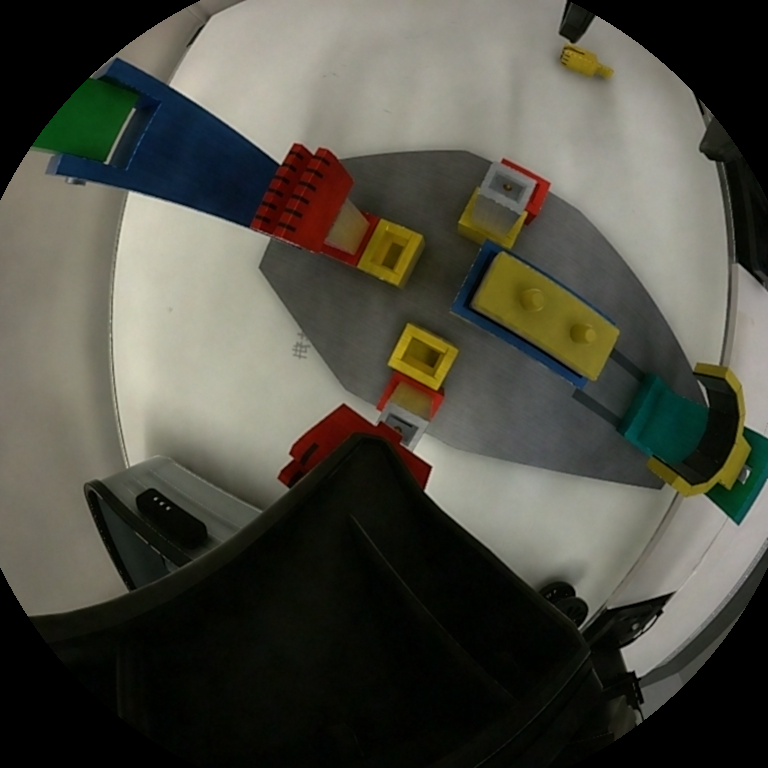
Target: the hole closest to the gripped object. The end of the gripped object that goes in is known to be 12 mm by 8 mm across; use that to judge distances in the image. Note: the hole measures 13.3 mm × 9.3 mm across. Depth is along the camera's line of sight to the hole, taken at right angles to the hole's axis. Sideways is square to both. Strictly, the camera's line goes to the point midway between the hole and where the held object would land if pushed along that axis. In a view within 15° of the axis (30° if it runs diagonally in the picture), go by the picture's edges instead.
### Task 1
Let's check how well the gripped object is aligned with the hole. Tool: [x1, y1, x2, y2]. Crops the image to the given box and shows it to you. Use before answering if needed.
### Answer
[340, 380, 440, 480]
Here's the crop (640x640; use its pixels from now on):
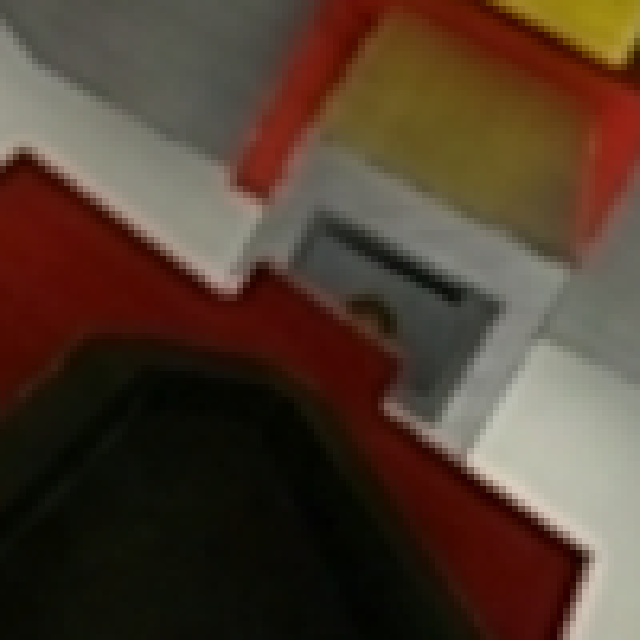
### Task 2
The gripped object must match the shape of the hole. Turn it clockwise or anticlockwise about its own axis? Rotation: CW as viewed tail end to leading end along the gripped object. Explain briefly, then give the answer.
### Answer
Across its leading end, its midline runs from (250,273) to (393,376)
Matched to the hole, that would run from (245,280) to (398,369)
So it's rolled about 6° clockwise
Answer: Anticlockwise
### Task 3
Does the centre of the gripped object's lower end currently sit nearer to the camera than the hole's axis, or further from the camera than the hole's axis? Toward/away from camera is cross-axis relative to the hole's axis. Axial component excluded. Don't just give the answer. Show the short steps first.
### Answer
Leading end at (321,325), hole at (377,317)
Gap along the axis ≈ 11.2 mm
Pushed straight in, it lands at (348,269)
Its miss has a component of 33.1 px nearer to the camera
Scale that way ≈ 12.55 px/mm
Offset = 33.1 / 12.55 = 2.6 mm
Answer: Nearer
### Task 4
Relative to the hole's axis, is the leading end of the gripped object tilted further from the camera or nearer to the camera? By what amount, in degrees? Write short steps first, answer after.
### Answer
Leading end at (321,325)
10 mm back along its center line: (275,392)
If it were straight, that would be at (293,383)
The difference has a component of 16.1 px further from the camera
At about 14.2 px/mm, that's 16.1 / 14.2 = 1.1 mm
Its tail end leans asin(1.1 / 10) = 6° that way, so its leading end points nearer to the camera
Answer: 6° nearer
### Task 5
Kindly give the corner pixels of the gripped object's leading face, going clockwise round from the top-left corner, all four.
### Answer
(269,245), (415,349), (373,403), (230,301)
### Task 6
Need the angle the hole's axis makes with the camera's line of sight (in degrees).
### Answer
23
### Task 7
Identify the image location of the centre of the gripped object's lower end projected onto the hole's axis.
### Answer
(352,377)
